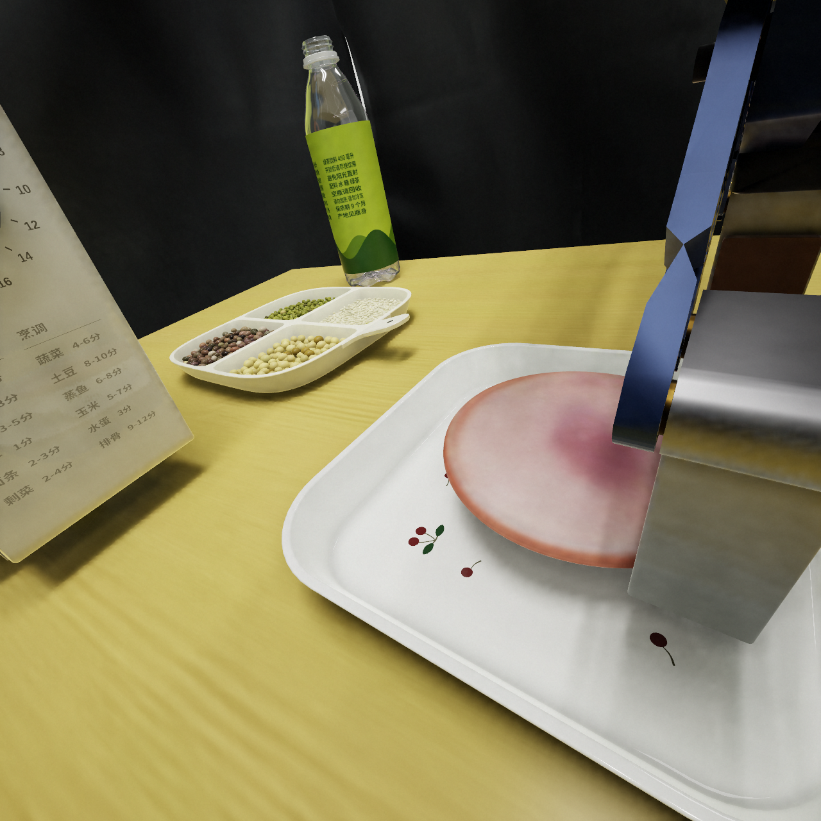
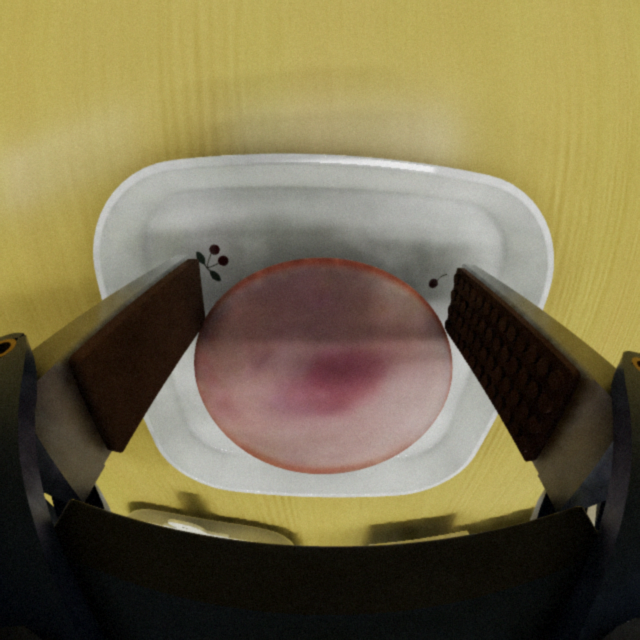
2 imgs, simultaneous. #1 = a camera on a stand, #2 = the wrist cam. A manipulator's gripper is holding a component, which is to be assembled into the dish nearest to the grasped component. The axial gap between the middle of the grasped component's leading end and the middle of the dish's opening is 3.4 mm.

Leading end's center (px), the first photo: (582, 449)
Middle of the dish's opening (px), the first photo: (563, 452)
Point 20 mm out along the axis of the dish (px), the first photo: (562, 400)
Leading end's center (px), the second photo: (322, 385)
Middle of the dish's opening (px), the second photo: (321, 392)
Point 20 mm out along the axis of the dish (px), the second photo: (320, 436)
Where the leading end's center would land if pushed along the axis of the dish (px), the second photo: (322, 379)
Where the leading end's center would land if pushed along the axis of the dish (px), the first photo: (581, 457)
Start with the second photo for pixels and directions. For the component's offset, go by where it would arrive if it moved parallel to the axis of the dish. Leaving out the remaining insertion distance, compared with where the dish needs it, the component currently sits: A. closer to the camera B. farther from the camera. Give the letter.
A
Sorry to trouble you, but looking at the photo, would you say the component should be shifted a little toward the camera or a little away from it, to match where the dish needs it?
away
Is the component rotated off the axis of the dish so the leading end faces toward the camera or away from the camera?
Away
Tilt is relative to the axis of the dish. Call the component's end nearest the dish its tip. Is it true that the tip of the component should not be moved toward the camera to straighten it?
No
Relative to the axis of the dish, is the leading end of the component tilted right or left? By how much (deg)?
0°
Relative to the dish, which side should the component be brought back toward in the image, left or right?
Left
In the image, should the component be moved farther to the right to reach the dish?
No
